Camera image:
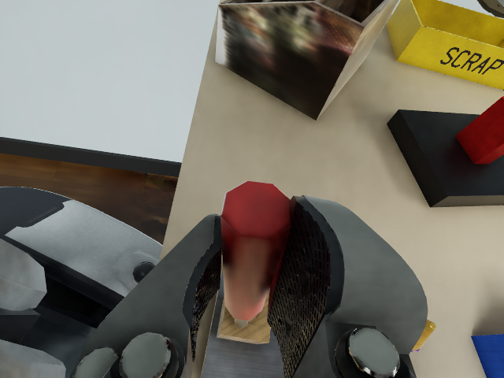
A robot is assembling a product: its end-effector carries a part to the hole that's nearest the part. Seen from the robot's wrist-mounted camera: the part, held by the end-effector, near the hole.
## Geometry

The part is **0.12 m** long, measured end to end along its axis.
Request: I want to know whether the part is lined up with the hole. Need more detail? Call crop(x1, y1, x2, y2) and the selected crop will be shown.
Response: crop(190, 278, 290, 378)
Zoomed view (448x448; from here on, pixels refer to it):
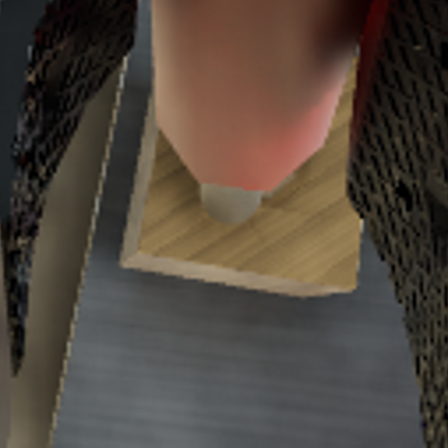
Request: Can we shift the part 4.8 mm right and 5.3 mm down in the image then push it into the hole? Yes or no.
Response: No. That move goes the wrong way. Swing the part's rear end 7 degrees right and 7 degrees down in the image, pivoting on its leading end. Move the part 4.8 mm right and 5.3 mm up in the image. Then slide it straight in.
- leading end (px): (231, 190)
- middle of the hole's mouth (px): (263, 150)
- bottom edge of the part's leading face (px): (230, 225)
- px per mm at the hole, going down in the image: 7.8
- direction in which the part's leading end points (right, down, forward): [-0.07, 0.63, 0.77]
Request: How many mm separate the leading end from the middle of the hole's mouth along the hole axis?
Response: Can't tell exactly from nearly end-on: probably 0 to 5 mm. A look from the side would settle it.
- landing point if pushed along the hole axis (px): (228, 192)
